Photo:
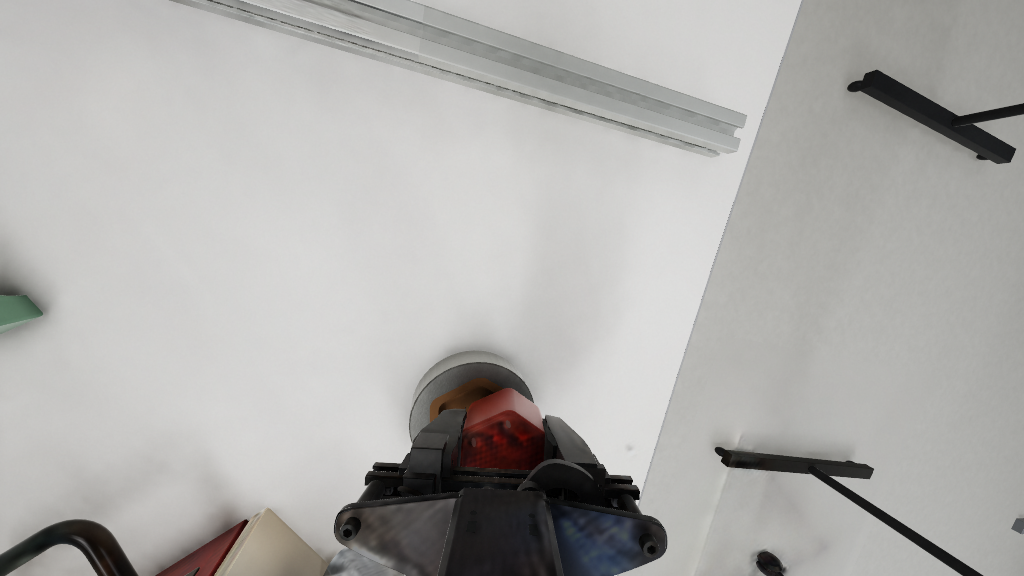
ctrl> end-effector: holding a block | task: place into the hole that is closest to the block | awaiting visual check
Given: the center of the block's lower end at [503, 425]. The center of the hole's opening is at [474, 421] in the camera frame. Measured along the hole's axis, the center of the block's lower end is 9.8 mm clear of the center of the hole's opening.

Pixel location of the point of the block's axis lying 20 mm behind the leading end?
[503, 441]

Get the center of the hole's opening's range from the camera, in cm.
20.6 cm

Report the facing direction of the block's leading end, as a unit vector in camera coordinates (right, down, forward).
[-0.02, 0.04, 1.00]

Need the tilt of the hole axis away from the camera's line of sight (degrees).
33

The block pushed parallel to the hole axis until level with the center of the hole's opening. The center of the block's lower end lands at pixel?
[500, 415]

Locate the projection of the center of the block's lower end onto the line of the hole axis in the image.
[476, 432]

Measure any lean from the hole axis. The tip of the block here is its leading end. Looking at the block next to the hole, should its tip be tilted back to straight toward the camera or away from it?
Its tip should be tilted back toward the camera.

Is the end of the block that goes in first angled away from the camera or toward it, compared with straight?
away

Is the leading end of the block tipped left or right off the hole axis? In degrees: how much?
8 deg right

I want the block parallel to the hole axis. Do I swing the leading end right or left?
left
